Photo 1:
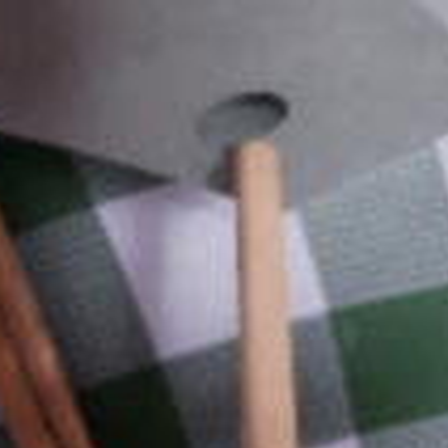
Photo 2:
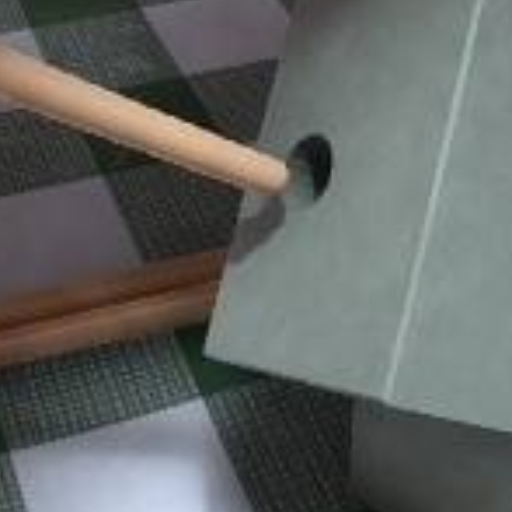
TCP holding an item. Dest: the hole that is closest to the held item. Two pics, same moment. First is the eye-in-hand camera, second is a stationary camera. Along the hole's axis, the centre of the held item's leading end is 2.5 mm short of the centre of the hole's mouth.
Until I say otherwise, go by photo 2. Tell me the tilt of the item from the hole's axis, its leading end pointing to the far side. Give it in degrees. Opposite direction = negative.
-15

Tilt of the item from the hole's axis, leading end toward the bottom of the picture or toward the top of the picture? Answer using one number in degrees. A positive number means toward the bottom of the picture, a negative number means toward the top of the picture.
0

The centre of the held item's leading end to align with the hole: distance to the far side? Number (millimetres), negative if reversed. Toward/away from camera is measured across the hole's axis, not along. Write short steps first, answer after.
Photo 2: leading end at x=283, y=182, hole at x=305, y=173
Photo 1: leading end at x=255, y=144, hole at x=241, y=119
Let g be the gap along the axis, d the offset away from photo 2's camera, and s the offset downward in photo 2
s ≈ 2.0 mm
In photo 2 it looks 2.1 mm out along the axis: 0.81 g + 0.59 d = 2.1
In photo 1 it looks 0.3 mm across the axis (right is positive): -0.96 d + 0.29 s = 0.3
Solving: g = 2.4 mm, d = 0.3 mm
Answer: -0.3

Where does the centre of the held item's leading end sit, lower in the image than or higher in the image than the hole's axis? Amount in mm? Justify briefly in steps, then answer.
Leading end at x=283, y=182, hole at x=305, y=173
Gap along the axis ≈ 2.5 mm
Pushed straight in, it lands at x=299, y=188
Its miss has a component of 16.8 px toward the bottom of the picture
Scale that way ≈ 8.48 px/mm
Offset = 16.8 / 8.48 = 2.0 mm
Answer: Lower, 2.0 mm
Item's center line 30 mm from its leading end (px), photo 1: x=268, y=412
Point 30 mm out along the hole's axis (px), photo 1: x=330, y=368
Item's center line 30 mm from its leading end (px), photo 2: x=45, y=90
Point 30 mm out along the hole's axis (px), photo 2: x=90, y=89
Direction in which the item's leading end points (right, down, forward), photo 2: [0.85, 0.36, 0.38]
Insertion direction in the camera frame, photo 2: [0.73, 0.33, 0.60]
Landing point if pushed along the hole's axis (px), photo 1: x=248, y=127

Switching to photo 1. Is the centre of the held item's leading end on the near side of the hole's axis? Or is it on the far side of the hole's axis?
Far side
